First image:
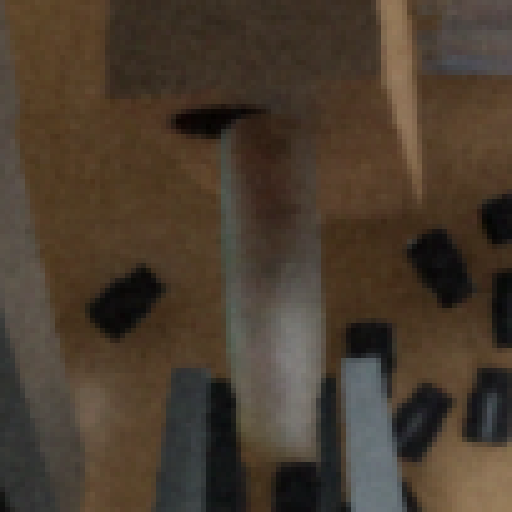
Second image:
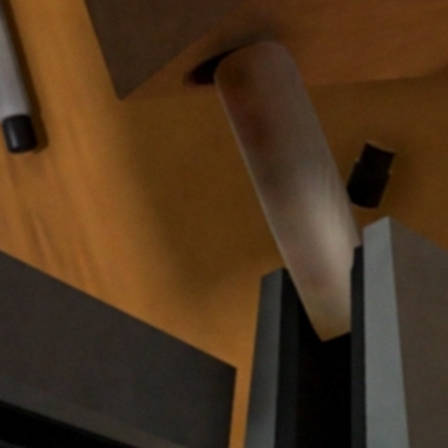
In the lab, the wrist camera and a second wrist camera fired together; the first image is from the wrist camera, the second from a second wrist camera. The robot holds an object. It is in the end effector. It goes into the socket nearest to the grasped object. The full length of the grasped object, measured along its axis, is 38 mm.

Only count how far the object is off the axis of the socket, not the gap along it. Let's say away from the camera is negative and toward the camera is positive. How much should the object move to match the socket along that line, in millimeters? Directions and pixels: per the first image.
-3 mm
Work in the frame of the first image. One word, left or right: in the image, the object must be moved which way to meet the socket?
left
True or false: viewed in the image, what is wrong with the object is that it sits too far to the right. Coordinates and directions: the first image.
True
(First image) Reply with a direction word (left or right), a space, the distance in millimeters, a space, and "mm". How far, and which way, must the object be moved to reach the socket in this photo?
left 5 mm
